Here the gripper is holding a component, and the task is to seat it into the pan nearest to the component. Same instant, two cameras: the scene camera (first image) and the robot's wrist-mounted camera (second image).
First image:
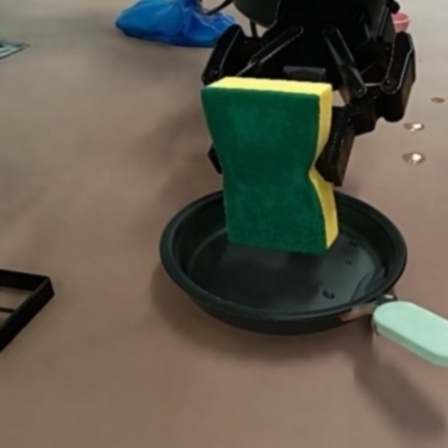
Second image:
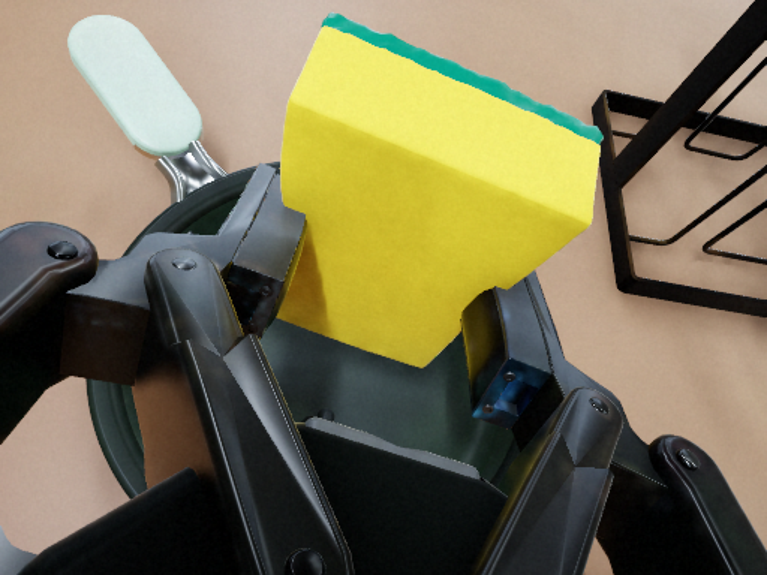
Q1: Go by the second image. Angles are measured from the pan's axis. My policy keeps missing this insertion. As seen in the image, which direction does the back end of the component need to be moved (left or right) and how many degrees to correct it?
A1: Left, 6.7 degrees

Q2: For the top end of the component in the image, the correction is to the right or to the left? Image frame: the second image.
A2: left

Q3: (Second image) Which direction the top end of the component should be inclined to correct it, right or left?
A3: It should be inclined to the left.

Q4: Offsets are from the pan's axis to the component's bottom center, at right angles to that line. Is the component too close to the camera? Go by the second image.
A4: No.

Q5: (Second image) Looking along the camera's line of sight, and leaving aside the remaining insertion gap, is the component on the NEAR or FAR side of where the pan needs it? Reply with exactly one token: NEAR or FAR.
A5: FAR

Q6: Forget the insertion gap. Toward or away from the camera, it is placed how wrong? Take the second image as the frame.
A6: Too far away from the camera

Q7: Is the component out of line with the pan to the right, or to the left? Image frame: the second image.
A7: right

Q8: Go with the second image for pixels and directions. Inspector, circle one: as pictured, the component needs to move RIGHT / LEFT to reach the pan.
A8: Left
